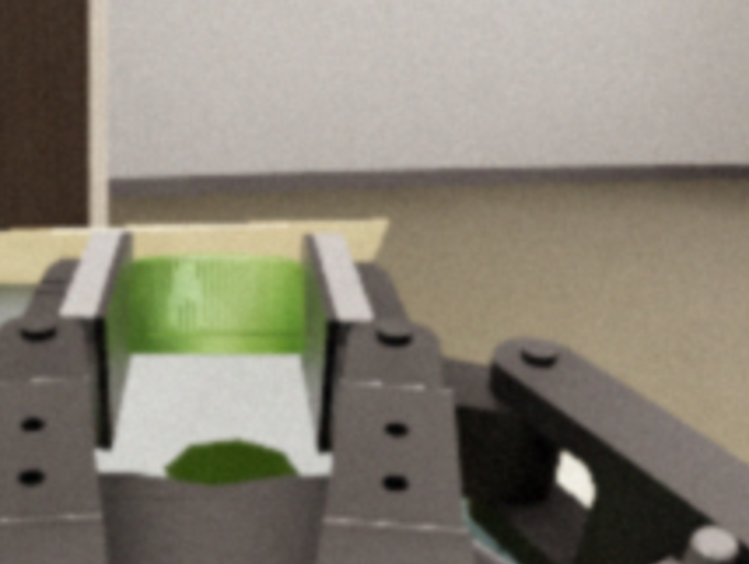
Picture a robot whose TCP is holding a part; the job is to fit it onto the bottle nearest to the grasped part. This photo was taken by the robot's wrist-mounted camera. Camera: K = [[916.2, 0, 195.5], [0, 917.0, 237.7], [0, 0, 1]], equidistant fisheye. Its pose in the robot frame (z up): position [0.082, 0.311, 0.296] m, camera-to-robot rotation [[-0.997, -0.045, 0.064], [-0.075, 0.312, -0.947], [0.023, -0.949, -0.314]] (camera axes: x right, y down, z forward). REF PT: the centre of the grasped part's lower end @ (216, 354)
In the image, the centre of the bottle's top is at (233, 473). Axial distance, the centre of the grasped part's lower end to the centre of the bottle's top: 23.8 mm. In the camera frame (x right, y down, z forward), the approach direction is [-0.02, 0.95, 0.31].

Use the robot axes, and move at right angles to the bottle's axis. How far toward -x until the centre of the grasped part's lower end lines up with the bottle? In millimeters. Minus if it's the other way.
+3.8
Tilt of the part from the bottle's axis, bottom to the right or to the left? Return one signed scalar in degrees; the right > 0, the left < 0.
+2
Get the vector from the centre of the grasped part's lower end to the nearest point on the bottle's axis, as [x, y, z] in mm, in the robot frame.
[-3.8, -0.2, 0.0]
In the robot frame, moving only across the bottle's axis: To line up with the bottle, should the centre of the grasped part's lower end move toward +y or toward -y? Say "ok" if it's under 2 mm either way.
ok
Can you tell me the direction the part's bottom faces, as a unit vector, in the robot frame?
[-0.04, 0.42, -0.91]
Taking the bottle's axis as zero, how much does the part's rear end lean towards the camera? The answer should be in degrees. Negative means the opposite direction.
-25
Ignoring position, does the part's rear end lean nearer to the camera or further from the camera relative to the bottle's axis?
further
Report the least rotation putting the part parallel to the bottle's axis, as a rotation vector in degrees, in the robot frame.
[-25, -3, 0]
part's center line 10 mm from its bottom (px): (216, 295)
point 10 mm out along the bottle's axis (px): (235, 425)
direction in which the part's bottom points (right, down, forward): [-0.01, 0.99, -0.11]
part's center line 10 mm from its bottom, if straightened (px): (218, 299)
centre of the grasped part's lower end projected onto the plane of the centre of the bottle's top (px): (211, 472)
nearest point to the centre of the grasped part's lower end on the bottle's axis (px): (238, 354)
